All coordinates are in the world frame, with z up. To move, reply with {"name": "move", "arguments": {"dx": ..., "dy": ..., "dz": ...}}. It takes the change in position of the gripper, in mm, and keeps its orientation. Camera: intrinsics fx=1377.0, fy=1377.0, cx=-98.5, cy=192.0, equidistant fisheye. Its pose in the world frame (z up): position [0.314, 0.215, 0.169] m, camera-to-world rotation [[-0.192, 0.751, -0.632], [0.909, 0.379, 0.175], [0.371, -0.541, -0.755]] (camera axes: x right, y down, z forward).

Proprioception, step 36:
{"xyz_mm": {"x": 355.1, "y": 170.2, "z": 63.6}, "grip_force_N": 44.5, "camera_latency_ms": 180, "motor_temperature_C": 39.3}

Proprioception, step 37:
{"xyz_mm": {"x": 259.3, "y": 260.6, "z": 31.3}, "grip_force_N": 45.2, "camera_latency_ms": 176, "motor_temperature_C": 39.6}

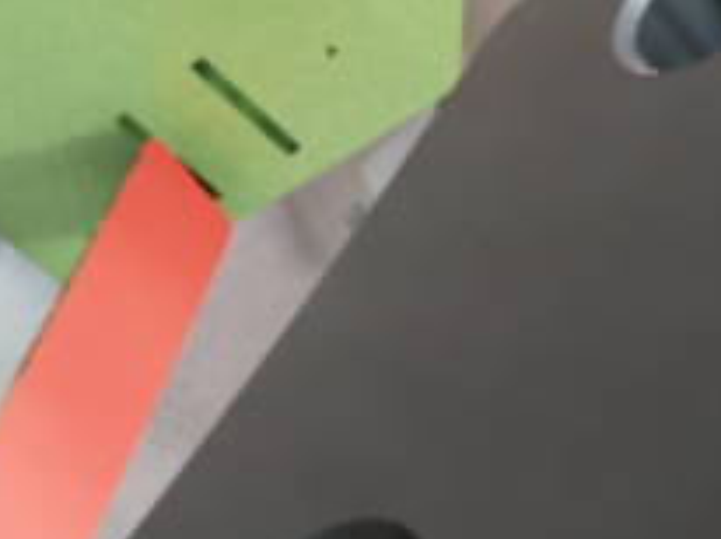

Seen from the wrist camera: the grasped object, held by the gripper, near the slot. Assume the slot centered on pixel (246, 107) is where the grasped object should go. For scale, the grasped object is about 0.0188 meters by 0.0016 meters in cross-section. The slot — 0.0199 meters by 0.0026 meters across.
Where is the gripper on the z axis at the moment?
31.3 mm

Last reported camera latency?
176 ms

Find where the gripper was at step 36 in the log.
{"x": 355.1, "y": 170.2, "z": 63.6}
